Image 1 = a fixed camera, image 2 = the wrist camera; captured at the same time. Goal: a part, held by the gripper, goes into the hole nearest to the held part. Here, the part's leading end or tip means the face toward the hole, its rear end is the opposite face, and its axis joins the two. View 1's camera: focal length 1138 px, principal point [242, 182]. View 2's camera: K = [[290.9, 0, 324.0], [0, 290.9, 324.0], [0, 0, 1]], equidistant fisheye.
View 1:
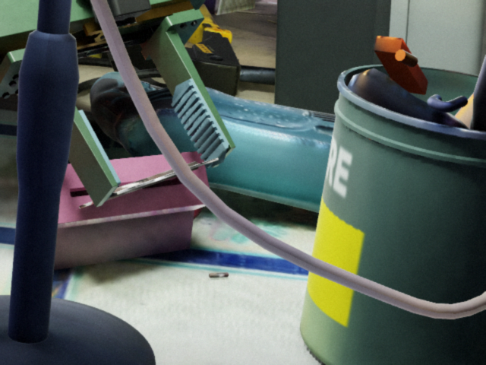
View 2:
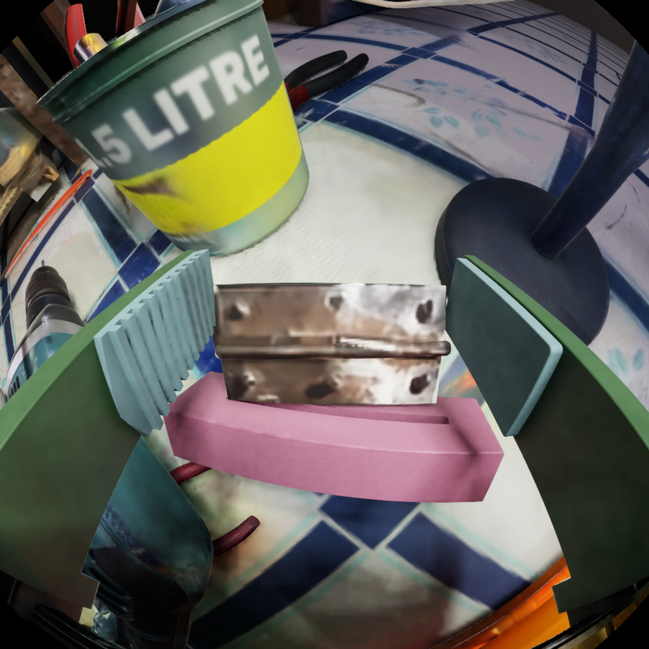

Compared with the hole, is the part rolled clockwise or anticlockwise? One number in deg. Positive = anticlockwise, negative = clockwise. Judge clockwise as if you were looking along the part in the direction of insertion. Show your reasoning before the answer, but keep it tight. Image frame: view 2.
Across its leading end, its midline runs from [228, 399] to [435, 403]
Matched to the hole, that would run from [234, 390] to [439, 413]
So it's rolled about 10° anticlockwise
Answer: +10
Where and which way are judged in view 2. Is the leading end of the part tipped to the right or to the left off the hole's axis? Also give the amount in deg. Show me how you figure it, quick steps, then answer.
Leading end at [332, 404]
30 mm back along its center line: [336, 314]
If it were straight, that would be at [336, 314]
The difference has a component of 0.2 px to the left
At about 3.44 px/mm, that's 0.2 / 3.44 = 0.1 mm
Its rear end leans asin(0.1 / 30) = 0° that way
Answer: 0°
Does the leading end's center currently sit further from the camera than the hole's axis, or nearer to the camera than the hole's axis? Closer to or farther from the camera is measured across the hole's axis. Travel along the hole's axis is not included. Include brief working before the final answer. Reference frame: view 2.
View 2: leading end at [332, 404], hole at [333, 411]
View 1: leading end at [130, 190], hole at [128, 186]
Let g be the gap along the axis, d the offset away from view 2's camera, and s the offset to the right in view 2
s ≈ -0.3 mm
In view 2 it looks 2.1 mm out along the axis: 0.85 g + 0.53 d = 2.1
In view 1 it looks 2.7 mm across the axis (down is positive): 0.99 d - 0.12 s = 2.7
Solving: g = 0.8 mm, d = 2.7 mm
Answer: Further
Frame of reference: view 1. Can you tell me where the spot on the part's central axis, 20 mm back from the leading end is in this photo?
[148, 183]
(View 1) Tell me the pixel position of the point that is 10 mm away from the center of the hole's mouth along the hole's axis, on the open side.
[136, 182]
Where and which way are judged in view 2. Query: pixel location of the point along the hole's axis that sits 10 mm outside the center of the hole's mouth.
[334, 383]
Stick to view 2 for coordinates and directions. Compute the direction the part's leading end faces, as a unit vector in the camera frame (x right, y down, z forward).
[-0.03, 0.97, 0.25]
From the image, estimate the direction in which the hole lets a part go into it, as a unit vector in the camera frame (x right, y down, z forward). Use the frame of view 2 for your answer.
[-0.03, 0.96, 0.26]
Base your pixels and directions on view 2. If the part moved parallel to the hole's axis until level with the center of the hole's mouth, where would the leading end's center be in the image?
[332, 407]
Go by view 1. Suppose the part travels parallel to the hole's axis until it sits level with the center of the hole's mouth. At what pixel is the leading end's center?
[130, 190]
